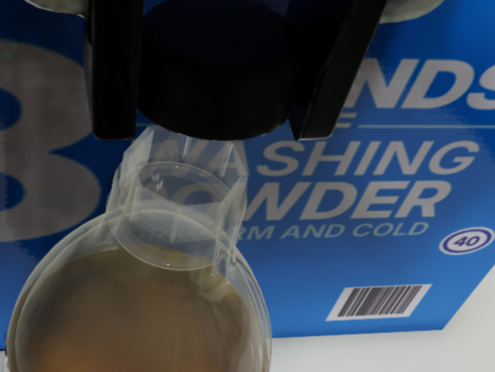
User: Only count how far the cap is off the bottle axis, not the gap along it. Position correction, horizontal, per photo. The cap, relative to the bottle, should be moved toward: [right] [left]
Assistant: Left
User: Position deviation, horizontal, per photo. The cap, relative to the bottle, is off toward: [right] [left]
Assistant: Right
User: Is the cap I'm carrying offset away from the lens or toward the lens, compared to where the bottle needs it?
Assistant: It's offset away from the lens.
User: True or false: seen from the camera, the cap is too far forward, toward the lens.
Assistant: False
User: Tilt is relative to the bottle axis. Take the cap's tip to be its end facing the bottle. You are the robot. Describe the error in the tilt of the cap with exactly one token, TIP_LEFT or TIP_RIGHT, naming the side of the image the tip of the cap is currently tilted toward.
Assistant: TIP_RIGHT
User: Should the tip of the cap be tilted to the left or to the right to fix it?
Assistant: The tip should be tilted to the left.
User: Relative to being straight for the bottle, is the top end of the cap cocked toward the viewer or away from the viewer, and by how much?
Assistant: Away from the viewer, 9°
